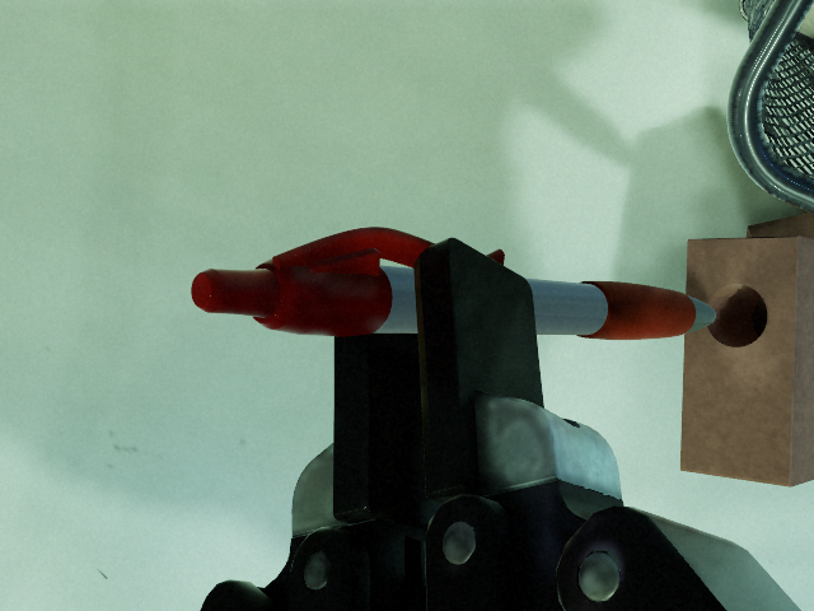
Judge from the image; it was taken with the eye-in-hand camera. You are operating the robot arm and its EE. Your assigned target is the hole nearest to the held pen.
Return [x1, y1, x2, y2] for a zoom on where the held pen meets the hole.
[590, 220, 800, 430]
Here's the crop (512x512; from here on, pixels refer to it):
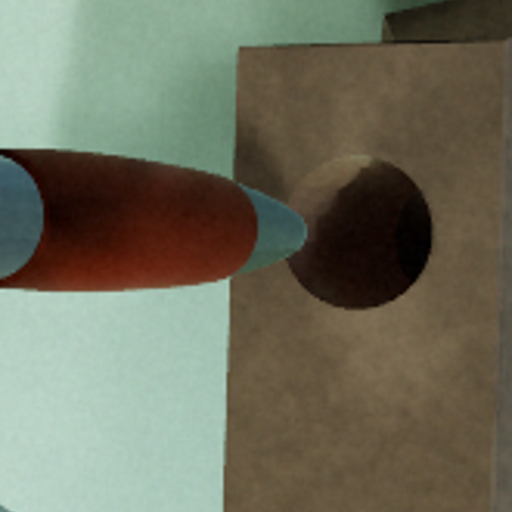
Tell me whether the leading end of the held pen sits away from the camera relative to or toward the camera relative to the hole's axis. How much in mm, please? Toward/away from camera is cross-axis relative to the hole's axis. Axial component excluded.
away, 4.9 mm
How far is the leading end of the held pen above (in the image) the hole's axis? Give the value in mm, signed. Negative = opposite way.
-0.3
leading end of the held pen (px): (287, 232)
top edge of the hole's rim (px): (359, 155)
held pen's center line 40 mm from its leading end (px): (84, 222)
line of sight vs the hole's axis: 22°
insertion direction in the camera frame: [0.67, 0.03, 0.74]
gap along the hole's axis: 4.4 mm
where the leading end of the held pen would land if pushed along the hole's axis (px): (306, 233)
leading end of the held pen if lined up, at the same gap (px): (336, 231)
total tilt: 0°
